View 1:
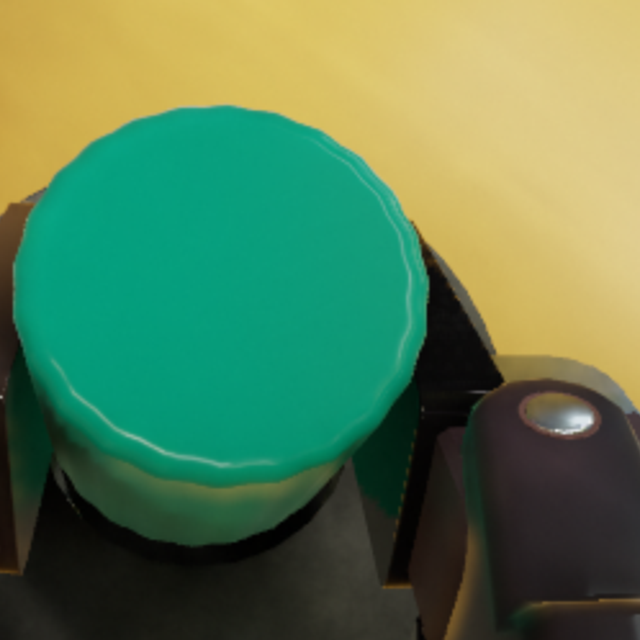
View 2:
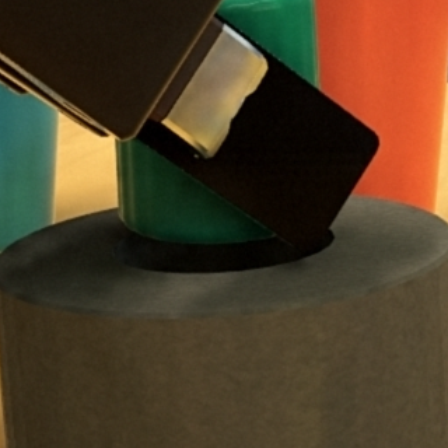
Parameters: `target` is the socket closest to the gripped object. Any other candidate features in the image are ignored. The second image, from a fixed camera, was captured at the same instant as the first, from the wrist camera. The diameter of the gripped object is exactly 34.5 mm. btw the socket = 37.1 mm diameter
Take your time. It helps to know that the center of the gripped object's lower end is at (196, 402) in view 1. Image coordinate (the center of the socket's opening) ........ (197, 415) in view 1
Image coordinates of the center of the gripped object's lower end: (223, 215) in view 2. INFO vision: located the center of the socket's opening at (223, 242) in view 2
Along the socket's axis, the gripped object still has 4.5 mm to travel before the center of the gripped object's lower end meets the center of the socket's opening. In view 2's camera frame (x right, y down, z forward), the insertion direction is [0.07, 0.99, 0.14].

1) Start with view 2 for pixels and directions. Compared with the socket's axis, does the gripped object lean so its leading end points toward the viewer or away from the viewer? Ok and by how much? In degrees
3° away
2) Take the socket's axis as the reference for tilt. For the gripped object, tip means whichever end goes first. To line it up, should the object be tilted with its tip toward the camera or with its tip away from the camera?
Tilt it 3° with its tip toward the camera.
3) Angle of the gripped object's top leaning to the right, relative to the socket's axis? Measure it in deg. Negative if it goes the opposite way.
1
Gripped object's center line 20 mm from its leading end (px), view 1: (209, 347)
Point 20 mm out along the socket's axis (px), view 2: (214, 124)
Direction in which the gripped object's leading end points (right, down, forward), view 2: [0.05, 0.98, 0.19]
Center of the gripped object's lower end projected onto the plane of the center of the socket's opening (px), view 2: (225, 241)
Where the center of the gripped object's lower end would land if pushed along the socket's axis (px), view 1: (196, 412)
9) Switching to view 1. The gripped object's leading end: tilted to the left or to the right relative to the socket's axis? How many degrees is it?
3° left
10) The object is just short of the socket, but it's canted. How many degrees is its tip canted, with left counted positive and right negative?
+3°
